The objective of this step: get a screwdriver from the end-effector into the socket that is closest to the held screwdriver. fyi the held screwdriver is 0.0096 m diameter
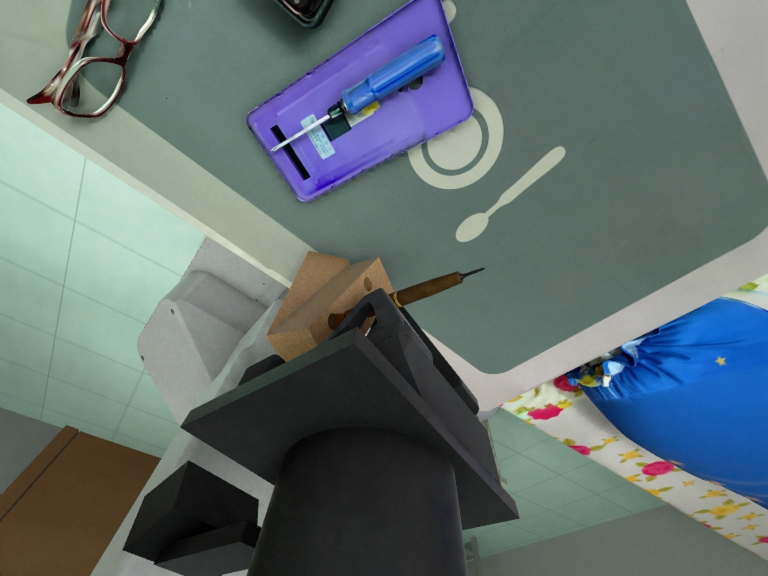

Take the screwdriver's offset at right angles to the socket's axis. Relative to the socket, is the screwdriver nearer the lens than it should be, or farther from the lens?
Farther
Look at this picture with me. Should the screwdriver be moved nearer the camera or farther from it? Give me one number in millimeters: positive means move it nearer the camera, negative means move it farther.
+1.6 mm
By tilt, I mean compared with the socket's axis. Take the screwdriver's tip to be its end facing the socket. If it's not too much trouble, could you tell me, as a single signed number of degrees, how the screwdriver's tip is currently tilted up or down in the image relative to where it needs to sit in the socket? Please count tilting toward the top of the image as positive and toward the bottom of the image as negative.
-7°
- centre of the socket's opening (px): [333, 321]
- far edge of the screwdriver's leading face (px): [343, 319]
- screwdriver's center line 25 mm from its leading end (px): [368, 310]
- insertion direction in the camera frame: [-0.84, 0.19, 0.51]
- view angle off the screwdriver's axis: 49°
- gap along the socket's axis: 2.7 mm
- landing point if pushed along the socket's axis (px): [335, 321]
